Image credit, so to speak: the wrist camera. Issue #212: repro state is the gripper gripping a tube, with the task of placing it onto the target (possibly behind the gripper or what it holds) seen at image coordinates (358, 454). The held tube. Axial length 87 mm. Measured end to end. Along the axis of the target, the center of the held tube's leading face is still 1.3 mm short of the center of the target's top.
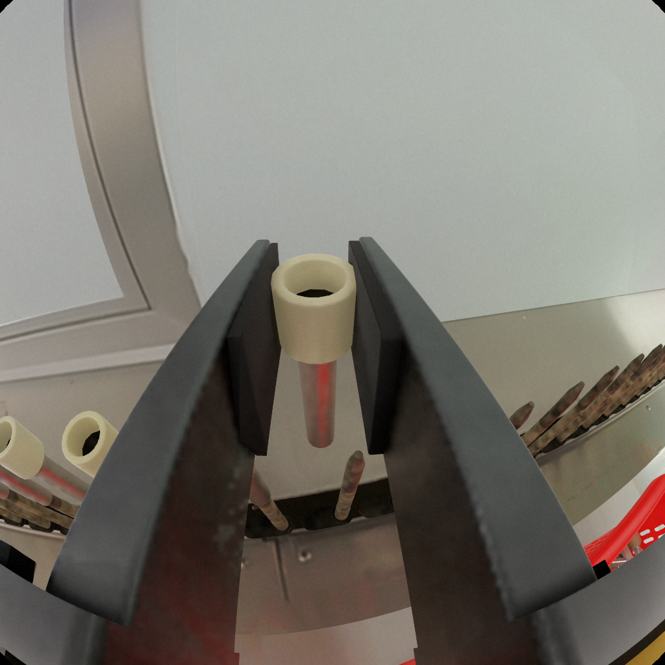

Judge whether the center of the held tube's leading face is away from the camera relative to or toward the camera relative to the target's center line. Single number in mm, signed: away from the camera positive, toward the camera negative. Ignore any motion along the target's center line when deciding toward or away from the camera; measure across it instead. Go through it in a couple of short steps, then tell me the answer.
Leading end at x=320, y=436, target at x=358, y=454
Gap along the axis ≈ 1.3 mm
Pushed straight on, it lands at x=320, y=437
Its miss has a component of 12.7 px away from the camera
Scale that way ≈ 2.02 px/mm
Offset = 12.7 / 2.02 = 6.3 mm
Final answer: 6.3
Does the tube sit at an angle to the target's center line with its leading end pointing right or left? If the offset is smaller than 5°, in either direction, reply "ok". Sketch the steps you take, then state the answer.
Leading end at x=320, y=436
50 mm back along its center line: x=317, y=368
If it were straight, that would be at x=320, y=370
The difference has a component of 2.6 px left
At about 3.1 px/mm, that's 2.6 / 3.1 = 0.8 mm
Its tail end leans asin(0.8 / 50) = 1° that way, so its leading end points right
Final answer: ok
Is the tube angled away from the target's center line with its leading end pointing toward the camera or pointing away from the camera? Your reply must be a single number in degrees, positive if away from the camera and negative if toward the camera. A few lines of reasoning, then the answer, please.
If it were straight, the tube would be seen about 25° from end-on
It's seen about 25° from end-on
Its tail end leans 25 - 25 = 0°
Final answer: 0
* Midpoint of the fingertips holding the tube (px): x=315, y=285
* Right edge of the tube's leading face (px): x=334, y=437
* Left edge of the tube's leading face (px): x=307, y=434
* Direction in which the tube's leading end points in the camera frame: [-0.01, 0.70, 0.72]
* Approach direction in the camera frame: [-0.03, 0.69, 0.73]
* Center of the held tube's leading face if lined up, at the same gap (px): x=358, y=453
